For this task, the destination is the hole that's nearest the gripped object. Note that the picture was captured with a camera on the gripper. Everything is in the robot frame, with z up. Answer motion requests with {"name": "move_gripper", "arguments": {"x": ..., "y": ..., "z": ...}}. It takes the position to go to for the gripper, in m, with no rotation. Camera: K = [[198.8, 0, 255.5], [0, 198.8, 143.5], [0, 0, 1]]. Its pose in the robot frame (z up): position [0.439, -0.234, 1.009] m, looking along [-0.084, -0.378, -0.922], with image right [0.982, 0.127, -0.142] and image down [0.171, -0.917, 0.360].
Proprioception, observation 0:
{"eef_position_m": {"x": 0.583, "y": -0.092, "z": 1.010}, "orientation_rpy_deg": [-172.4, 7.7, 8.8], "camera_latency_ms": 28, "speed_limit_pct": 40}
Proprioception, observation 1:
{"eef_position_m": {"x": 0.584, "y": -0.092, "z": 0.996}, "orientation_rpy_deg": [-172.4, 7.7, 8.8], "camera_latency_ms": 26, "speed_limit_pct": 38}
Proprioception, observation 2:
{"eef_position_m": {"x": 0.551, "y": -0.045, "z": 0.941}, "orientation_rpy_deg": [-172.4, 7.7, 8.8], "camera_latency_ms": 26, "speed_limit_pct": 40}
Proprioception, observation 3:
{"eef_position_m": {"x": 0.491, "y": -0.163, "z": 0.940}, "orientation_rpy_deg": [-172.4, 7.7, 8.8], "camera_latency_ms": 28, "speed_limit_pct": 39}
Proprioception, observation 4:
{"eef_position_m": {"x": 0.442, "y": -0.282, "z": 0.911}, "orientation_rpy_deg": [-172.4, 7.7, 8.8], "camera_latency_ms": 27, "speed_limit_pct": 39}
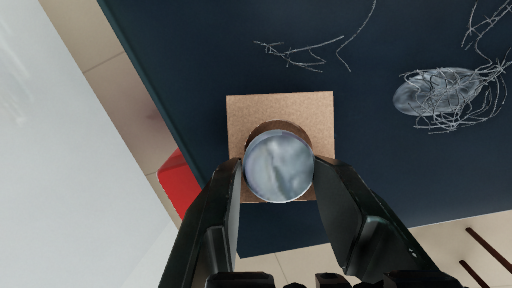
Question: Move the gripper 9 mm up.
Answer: {"name": "move_gripper", "arguments": {"x": 0.442, "y": -0.282, "z": 0.920}}
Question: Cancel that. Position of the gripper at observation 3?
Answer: {"x": 0.491, "y": -0.163, "z": 0.940}
